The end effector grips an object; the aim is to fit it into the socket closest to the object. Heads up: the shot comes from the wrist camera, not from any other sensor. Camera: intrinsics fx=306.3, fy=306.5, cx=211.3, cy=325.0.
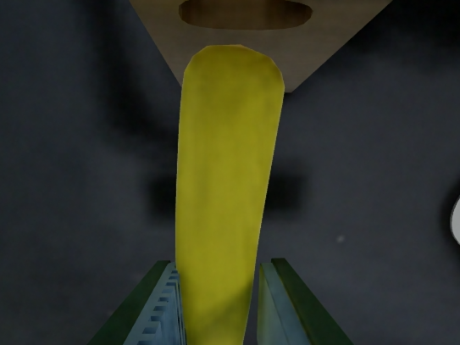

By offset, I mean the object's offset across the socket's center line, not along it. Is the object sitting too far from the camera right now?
No
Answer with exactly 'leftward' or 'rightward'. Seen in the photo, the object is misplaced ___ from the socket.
leftward
